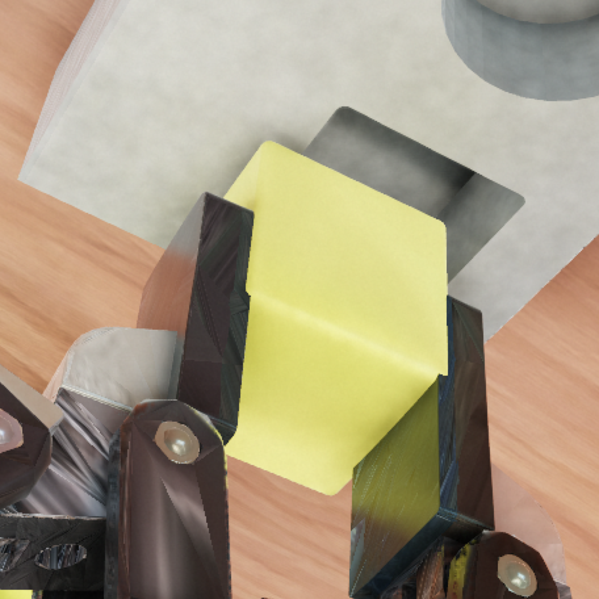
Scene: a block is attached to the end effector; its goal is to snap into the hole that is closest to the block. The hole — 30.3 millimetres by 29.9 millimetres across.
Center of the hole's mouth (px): [375, 222]
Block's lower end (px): [305, 245]
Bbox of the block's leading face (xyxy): [170, 133, 449, 342]
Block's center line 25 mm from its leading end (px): [293, 376]
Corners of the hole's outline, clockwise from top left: [340, 102], [529, 199], [406, 327], [231, 244]
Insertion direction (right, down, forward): [0.13, -0.67, 0.73]
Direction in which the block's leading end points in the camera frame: [0.12, -0.68, 0.73]
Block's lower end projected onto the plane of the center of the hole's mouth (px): [306, 236]

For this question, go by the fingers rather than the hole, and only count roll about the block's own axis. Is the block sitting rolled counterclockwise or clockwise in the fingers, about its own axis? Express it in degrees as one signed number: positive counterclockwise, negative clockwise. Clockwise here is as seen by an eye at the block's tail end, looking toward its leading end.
-1.1

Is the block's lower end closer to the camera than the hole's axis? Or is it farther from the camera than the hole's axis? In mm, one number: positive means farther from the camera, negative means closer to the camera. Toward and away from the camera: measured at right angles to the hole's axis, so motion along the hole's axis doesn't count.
3.5

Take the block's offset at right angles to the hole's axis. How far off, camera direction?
3.5 mm too far from the camera.

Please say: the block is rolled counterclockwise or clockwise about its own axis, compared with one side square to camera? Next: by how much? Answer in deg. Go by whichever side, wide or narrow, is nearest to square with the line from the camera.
Clockwise, 25.9 deg
